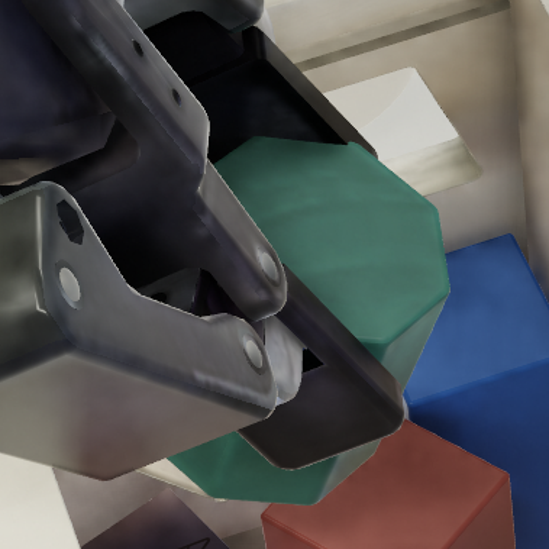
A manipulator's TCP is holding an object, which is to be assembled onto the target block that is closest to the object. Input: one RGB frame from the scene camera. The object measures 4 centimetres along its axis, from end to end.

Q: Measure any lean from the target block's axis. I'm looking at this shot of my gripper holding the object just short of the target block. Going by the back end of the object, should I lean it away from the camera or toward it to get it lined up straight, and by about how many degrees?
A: Away from the camera, 2°

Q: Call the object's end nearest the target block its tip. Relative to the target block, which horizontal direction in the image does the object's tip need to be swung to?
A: Right

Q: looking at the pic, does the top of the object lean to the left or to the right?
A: right

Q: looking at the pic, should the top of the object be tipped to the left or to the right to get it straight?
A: left

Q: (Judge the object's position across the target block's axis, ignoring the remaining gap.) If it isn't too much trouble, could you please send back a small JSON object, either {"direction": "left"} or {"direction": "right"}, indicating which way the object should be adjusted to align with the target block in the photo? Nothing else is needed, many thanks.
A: {"direction": "right"}

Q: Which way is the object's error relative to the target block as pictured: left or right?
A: Left

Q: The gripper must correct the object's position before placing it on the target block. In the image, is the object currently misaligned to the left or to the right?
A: To the left

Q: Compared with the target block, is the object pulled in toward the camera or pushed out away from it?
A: Pulled in
